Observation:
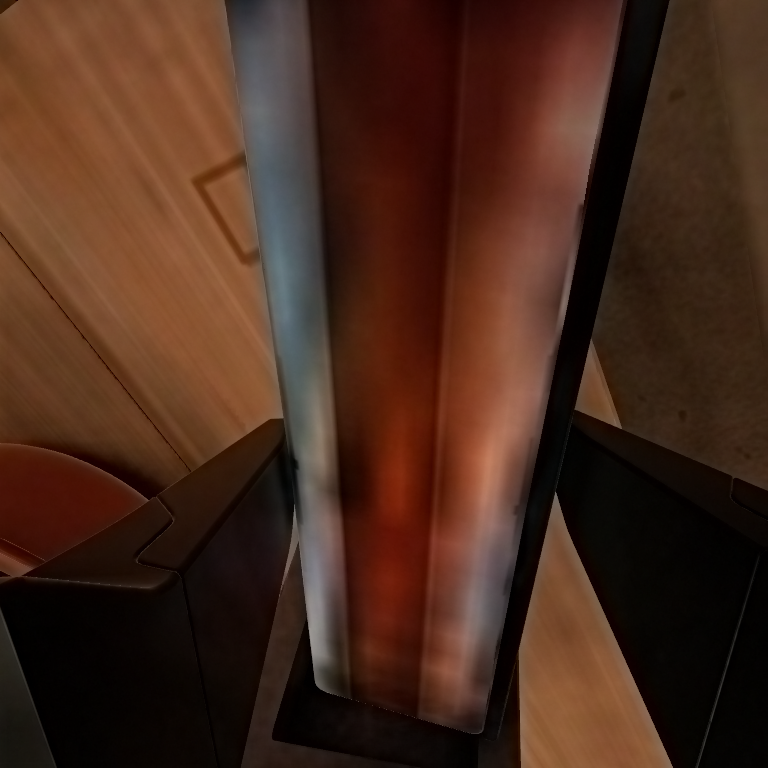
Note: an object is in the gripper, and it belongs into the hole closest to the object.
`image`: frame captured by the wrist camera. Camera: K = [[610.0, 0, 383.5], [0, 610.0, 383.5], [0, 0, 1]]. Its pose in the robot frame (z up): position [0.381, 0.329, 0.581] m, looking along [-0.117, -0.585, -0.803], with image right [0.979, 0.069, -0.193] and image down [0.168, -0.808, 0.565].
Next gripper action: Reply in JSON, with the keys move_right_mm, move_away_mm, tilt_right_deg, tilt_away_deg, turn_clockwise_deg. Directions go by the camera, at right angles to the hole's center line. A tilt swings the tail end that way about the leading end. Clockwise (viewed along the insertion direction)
{"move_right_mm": -8.7, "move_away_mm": -5.8, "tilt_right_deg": 2, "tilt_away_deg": 1, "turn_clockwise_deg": -7}

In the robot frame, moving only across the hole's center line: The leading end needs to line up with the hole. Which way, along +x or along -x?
-x

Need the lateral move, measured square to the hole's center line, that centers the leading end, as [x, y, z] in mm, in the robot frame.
[-8.3, -0.4, 6.5]

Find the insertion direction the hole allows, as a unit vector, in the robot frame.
[0.04, -1.00, 0.00]

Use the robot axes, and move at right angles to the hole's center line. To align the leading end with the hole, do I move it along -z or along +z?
+z

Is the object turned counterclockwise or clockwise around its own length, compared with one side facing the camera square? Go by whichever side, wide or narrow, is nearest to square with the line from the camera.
Clockwise

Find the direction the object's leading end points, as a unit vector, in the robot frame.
[0.07, -1.00, -0.02]

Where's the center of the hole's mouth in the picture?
[392, 635]

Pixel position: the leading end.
[430, 611]

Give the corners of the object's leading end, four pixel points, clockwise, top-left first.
[382, 516], [522, 546], [497, 745], [316, 693]

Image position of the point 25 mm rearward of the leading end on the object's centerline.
[435, 545]

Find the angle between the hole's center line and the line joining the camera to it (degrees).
32

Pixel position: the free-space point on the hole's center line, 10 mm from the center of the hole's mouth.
[393, 610]

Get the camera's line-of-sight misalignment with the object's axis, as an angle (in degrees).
34

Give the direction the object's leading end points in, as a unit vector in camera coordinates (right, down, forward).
[0.00, 0.81, 0.59]

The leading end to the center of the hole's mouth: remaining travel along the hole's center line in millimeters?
2.6 mm

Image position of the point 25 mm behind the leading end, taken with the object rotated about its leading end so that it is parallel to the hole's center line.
[438, 543]

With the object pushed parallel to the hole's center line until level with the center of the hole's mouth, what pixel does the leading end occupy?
[429, 618]
